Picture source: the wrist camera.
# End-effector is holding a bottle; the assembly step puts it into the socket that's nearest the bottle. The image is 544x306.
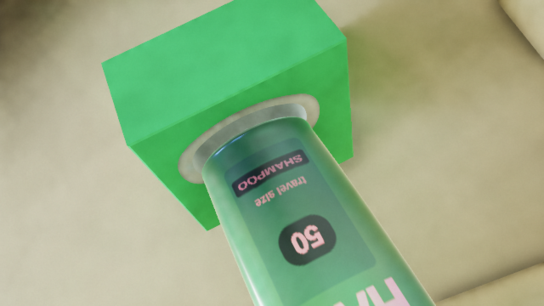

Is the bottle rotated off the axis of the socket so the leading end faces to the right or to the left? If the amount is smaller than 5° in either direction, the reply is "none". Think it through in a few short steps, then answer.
Leading end at (253, 147)
50 mm back along its center line: (323, 275)
If it were straight, that would be at (322, 277)
The difference has a component of 2.3 px to the right
At about 3.58 px/mm, that's 2.3 / 3.58 = 0.6 mm
Its rear end leans asin(0.6 / 50) = 1° that way, so its leading end points to the left
So: none
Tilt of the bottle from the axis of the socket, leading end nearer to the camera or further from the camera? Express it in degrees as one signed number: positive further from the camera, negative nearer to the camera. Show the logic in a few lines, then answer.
If it were straight, the bottle would be seen about 56° from end-on
It's seen about 55° from end-on
Its rear end leans 56 - 55 = 1° nearer to the camera, so its leading end points further from the camera
So: 1
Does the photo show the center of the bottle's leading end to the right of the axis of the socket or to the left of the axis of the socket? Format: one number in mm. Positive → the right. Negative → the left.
-0.3
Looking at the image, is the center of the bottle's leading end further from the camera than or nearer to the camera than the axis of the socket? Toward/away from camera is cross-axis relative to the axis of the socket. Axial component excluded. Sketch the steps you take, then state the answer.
Leading end at (253, 147), socket at (251, 140)
Gap along the axis ≈ 6.3 mm
Pushed straight in, it lands at (246, 134)
Its miss has a component of 8.1 px nearer to the camera
Scale that way ≈ 1.63 px/mm
Offset = 8.1 / 1.63 = 5.0 mm
So: Nearer
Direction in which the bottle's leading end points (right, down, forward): [-0.42, -0.72, 0.55]
